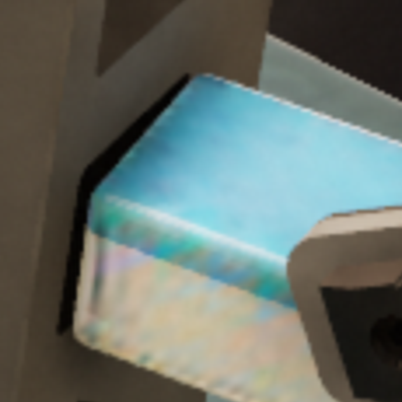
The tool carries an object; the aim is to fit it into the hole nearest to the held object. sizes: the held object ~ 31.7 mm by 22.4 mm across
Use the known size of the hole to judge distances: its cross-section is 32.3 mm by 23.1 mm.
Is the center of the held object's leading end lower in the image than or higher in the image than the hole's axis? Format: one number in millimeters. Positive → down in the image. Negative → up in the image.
-0.3
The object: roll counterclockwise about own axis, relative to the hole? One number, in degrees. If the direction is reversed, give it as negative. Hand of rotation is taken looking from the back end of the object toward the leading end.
6
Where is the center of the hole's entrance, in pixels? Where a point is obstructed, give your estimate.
[124, 202]
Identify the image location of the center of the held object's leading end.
[132, 202]
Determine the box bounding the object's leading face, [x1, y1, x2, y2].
[65, 64, 198, 343]
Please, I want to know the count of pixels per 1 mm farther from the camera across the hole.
2.5
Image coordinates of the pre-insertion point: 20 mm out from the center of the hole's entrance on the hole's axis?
[277, 255]
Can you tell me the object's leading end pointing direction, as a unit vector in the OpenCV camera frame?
[-0.88, -0.32, 0.35]
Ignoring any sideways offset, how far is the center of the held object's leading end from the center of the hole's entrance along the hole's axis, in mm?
0.9 mm
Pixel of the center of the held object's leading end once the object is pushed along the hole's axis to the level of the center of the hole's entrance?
[125, 200]
